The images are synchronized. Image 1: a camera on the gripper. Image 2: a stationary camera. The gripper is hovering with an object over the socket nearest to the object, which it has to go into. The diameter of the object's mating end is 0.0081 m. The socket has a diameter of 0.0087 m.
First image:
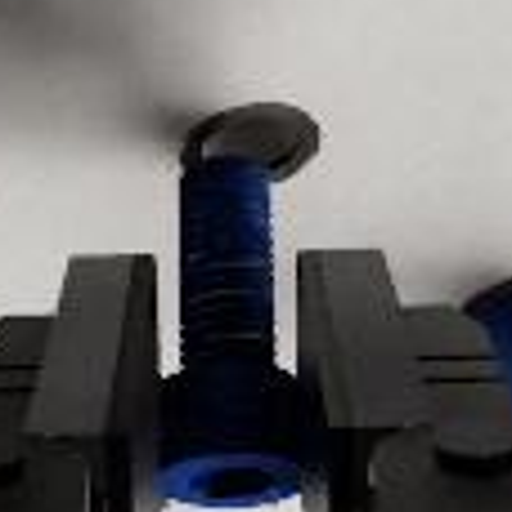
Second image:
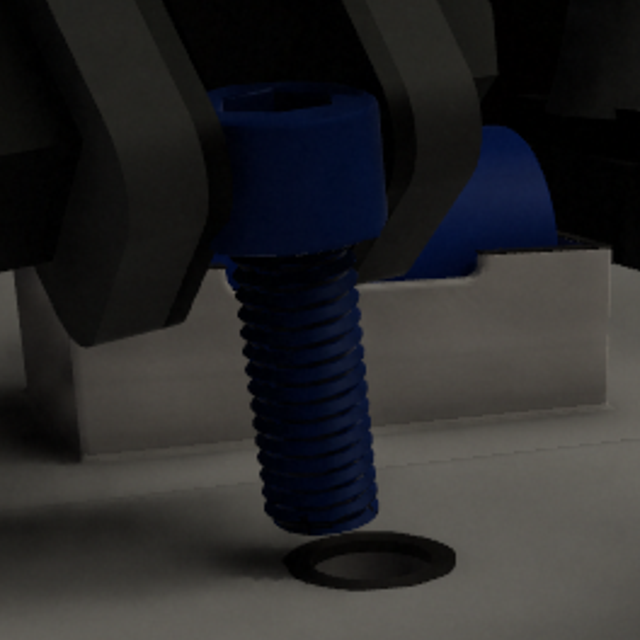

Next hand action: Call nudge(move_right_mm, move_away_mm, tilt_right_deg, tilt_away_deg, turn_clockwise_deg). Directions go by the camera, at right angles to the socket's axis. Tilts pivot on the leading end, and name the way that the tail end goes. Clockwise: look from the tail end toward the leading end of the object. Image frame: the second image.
nudge(3.4, 0.0, 3, 9, 0)
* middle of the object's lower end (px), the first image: [224, 175]
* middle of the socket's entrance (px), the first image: [251, 148]
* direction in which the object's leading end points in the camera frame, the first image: [-0.02, -0.86, 0.51]
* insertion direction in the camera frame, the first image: [-0.15, -0.79, 0.59]
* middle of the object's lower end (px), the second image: [322, 511]
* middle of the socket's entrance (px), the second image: [371, 559]
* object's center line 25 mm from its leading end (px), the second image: [281, 156]
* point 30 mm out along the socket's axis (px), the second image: [357, 127]
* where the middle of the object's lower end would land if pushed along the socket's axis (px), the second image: [324, 560]
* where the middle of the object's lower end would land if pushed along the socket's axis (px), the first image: [217, 141]
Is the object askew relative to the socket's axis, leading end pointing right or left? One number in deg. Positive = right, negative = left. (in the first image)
8
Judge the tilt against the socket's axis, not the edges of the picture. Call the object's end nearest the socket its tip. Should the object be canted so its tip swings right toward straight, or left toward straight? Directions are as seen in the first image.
Left
